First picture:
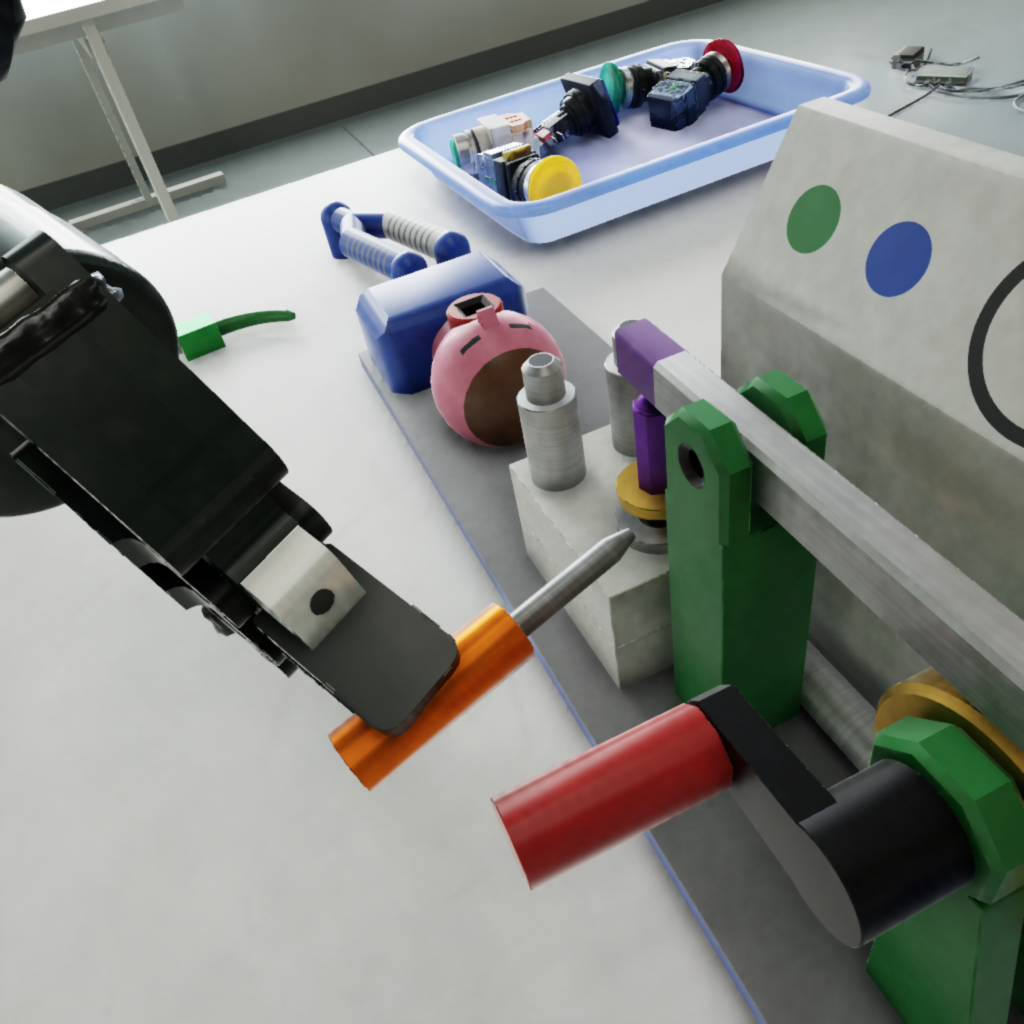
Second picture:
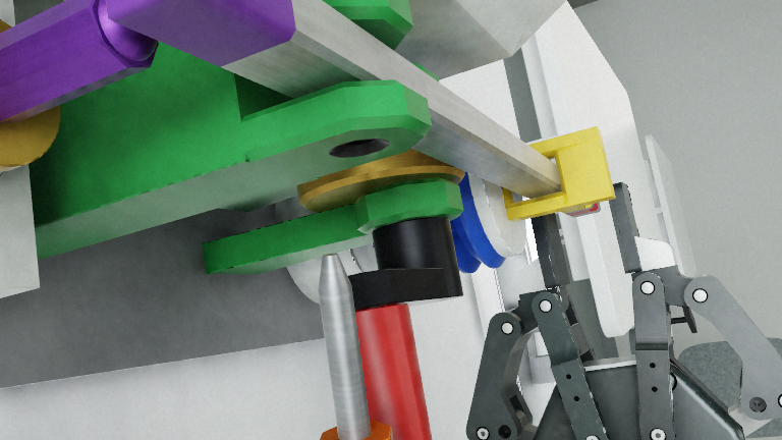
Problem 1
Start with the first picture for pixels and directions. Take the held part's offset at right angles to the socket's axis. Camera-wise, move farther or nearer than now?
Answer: Nearer
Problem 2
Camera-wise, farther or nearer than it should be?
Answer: Farther
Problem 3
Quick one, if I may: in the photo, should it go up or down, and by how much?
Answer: Up, 8 mm
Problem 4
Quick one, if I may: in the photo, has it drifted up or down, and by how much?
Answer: Down, 8 mm
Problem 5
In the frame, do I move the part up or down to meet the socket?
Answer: up
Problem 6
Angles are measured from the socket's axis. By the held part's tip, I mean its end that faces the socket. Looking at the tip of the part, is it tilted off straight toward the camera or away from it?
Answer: Away
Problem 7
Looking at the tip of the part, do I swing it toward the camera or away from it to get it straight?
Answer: Toward
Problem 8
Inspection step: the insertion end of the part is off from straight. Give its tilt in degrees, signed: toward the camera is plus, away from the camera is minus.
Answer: -3°
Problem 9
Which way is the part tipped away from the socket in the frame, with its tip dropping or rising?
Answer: rising
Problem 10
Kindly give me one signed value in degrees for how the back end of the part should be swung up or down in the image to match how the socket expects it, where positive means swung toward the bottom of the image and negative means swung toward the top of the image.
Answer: -15°
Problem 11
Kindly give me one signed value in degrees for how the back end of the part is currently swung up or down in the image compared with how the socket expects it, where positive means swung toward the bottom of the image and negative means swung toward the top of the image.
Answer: +15°
